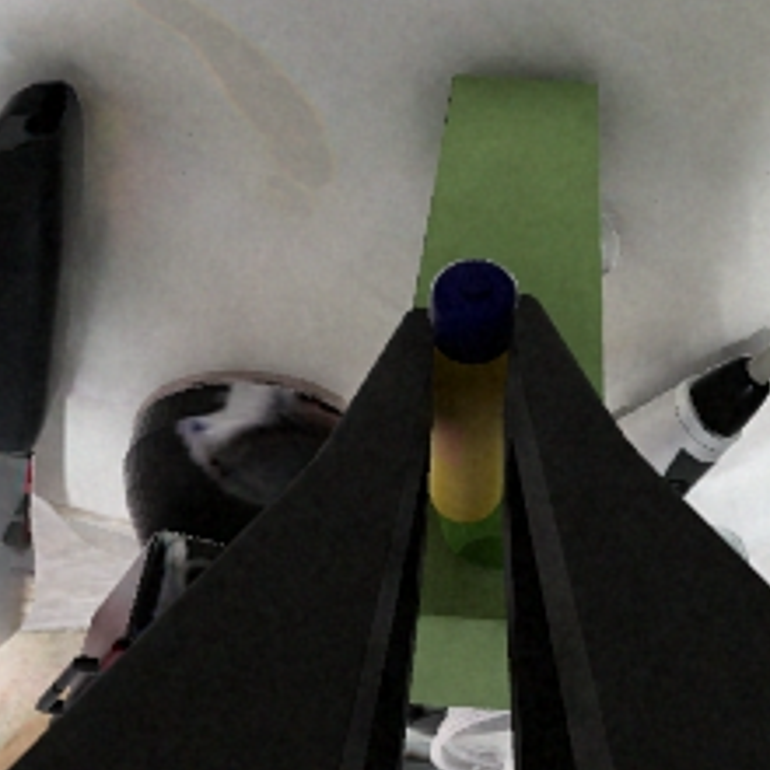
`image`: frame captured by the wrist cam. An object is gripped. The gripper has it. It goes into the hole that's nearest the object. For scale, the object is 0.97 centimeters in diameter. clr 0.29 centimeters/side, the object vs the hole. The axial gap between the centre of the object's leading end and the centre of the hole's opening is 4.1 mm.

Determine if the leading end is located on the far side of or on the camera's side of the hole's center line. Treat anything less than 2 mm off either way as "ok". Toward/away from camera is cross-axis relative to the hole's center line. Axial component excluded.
ok
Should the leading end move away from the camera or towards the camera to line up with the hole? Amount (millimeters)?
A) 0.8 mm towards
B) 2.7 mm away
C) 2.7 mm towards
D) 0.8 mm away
A
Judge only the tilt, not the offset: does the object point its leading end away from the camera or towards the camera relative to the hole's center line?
towards
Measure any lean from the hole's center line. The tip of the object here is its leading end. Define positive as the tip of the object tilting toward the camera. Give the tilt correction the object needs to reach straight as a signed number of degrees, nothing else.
-3
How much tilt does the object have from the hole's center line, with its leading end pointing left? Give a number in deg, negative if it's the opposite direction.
1
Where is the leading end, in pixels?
(466, 489)
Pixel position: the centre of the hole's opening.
(496, 510)
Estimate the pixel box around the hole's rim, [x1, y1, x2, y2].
[439, 455, 552, 570]
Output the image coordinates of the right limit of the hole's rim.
(552, 510)
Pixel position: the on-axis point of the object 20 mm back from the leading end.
(469, 401)
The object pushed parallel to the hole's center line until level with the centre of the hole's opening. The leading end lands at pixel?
(466, 504)
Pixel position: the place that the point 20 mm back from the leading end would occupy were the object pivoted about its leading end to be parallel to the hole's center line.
(466, 408)
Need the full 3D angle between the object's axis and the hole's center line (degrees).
3
